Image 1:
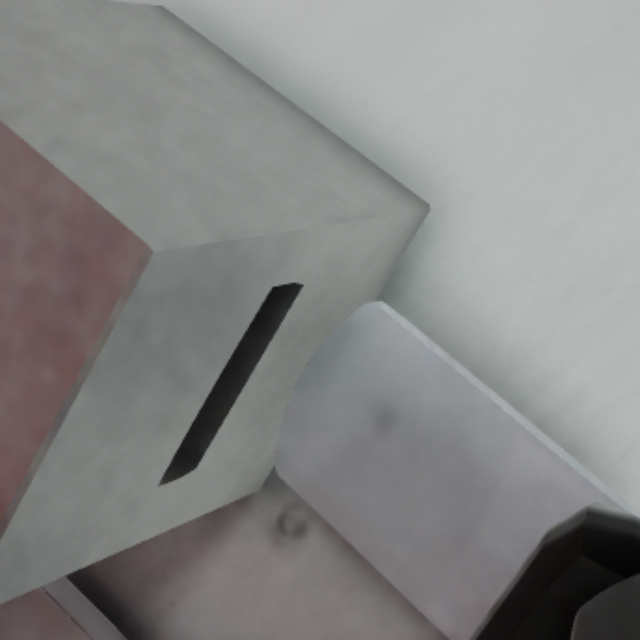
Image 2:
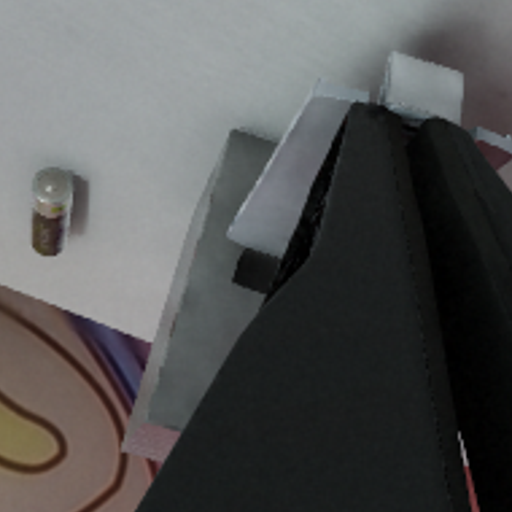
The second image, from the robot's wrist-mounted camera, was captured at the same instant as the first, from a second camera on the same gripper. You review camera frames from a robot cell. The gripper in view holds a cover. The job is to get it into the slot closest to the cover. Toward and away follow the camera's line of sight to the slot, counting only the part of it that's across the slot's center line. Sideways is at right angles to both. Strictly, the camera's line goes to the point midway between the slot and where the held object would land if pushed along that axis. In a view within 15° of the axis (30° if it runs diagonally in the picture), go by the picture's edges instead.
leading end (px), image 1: (308, 371)
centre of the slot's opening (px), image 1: (229, 385)
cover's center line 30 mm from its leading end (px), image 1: (507, 546)
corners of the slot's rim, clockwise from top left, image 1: (270, 287), (306, 279), (193, 473), (154, 488)
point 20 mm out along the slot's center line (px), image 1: (357, 496)
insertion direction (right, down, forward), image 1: [-0.72, -0.58, 0.39]
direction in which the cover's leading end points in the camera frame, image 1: [-0.68, -0.57, 0.46]
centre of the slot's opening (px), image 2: (309, 288)
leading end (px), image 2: (289, 254)
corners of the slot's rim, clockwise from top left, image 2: (241, 246), (383, 291), (376, 330), (231, 284)
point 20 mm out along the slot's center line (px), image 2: (344, 255)
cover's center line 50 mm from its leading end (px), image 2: (384, 152)
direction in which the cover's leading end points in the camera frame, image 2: [-0.23, 0.31, 0.92]
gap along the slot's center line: 6.4 mm
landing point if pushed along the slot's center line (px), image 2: (280, 265)
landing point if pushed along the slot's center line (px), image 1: (268, 337)

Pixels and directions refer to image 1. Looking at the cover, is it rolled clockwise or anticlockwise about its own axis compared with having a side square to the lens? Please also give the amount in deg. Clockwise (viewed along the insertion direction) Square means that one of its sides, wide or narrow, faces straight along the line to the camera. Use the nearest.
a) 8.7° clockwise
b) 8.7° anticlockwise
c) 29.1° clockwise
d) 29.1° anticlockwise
d

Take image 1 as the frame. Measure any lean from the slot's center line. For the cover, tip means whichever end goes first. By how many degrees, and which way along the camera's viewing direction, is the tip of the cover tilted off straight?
4.2° away from the camera

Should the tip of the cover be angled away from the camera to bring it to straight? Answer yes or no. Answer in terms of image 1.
no

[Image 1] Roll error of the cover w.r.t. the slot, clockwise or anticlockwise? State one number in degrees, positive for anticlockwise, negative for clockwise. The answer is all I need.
2.5

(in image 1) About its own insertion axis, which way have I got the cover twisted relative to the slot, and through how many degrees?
Counterclockwise, through 2.5 degrees.
